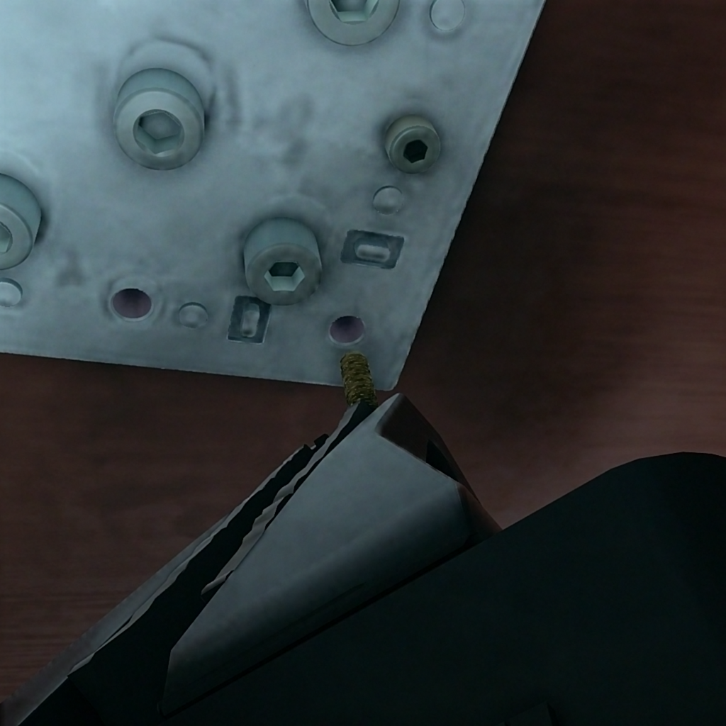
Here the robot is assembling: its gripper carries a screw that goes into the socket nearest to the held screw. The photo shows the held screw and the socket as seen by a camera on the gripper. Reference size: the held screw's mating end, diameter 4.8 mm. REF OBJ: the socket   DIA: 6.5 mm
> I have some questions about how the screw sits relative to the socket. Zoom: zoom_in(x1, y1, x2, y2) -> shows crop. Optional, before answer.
zoom_in(260, 200, 460, 400)
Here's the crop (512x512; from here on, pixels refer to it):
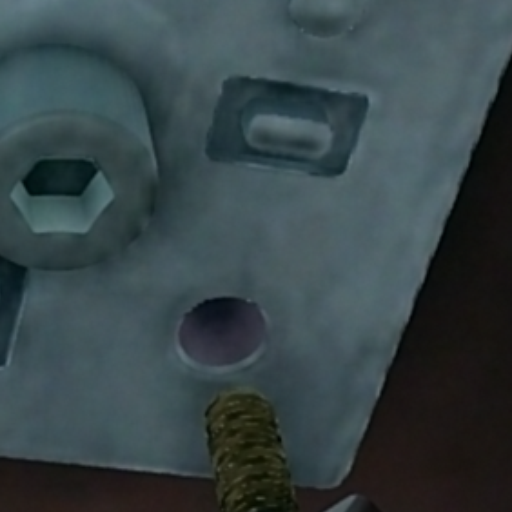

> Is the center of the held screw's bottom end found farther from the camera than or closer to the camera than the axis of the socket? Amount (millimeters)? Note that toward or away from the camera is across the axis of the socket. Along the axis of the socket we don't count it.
Closer, 4 mm
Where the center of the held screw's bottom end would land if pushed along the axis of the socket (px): (211, 293)
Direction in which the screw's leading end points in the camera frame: [-0.15, -0.63, 0.76]

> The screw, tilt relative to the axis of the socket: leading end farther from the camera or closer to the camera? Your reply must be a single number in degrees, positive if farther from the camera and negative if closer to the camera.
0.9
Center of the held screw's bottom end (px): (237, 406)
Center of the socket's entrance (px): (223, 334)
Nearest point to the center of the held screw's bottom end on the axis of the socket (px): (249, 448)
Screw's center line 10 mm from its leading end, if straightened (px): (260, 506)

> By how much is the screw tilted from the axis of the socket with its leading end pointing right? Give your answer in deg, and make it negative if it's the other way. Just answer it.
0.4
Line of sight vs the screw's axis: 40.2 degrees
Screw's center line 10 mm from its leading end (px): (259, 505)
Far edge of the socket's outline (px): (230, 368)
